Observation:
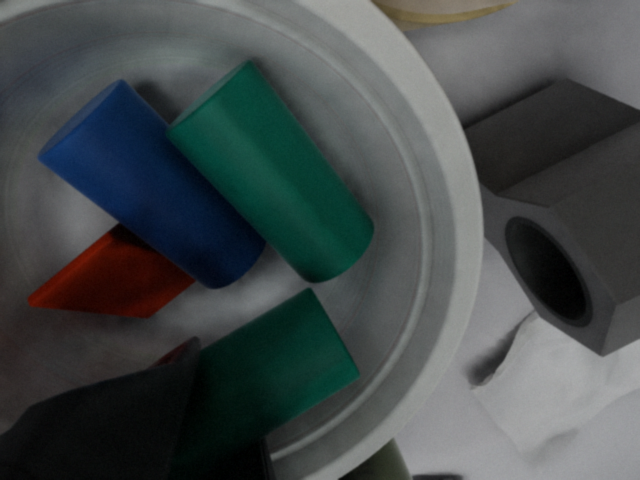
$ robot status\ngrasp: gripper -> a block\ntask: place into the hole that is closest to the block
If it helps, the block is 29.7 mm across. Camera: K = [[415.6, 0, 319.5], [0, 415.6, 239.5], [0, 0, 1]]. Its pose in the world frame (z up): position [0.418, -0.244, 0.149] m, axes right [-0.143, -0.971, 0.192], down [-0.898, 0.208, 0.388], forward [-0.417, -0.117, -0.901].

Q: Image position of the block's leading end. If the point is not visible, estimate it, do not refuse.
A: (335, 330)
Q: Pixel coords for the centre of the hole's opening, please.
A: (543, 271)
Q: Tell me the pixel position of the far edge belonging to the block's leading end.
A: (335, 332)
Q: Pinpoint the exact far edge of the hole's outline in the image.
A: (524, 278)
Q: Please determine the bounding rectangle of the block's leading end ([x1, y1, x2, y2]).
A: [310, 286, 362, 376]
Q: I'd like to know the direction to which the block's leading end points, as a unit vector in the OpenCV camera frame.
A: [0.86, -0.49, 0.10]
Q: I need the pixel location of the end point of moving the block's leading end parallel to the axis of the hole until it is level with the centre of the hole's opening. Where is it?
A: (522, 235)
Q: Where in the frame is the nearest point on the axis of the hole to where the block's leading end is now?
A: (353, 367)
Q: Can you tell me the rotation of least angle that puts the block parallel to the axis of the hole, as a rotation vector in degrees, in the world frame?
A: [-6, -2, 0]
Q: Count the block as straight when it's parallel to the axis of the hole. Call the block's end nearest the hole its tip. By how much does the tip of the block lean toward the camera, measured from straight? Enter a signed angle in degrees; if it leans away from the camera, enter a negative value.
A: -5°
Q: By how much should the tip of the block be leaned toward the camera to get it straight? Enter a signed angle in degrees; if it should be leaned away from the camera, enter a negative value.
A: 5°
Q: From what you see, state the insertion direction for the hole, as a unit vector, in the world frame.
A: [0.28, -0.96, 0.00]
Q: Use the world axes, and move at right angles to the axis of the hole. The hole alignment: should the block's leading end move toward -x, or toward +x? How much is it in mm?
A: -x, 9 mm
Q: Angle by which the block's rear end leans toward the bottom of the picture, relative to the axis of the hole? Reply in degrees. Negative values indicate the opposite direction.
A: 4
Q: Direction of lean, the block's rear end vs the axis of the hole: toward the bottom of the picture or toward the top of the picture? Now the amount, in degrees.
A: down, 4°
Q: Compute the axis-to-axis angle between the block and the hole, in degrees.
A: 6°
